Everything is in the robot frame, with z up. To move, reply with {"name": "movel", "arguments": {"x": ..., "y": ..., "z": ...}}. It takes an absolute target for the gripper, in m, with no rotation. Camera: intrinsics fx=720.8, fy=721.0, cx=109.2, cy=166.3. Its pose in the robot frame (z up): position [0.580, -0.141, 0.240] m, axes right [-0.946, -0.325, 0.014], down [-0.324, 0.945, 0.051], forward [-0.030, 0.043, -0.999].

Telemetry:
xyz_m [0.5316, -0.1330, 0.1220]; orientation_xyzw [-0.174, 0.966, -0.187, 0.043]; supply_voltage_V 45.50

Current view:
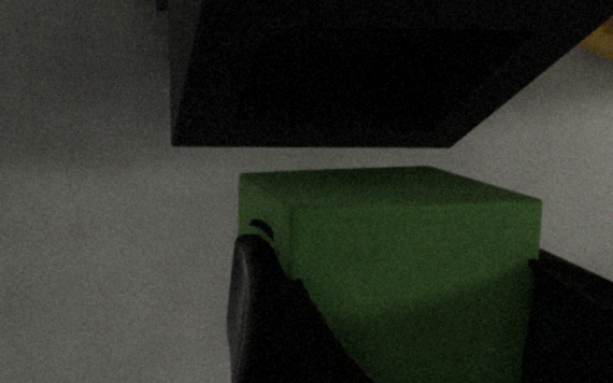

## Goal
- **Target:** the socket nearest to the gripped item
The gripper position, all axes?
[0.5316, -0.1330, 0.1220]

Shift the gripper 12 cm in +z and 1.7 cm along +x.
{"name": "movel", "arguments": {"x": 0.5486, "y": -0.1330, "z": 0.2420}}

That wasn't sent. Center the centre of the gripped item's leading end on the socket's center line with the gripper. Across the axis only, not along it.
{"name": "movel", "arguments": {"x": 0.5315, "y": -0.1332, "z": 0.1225}}
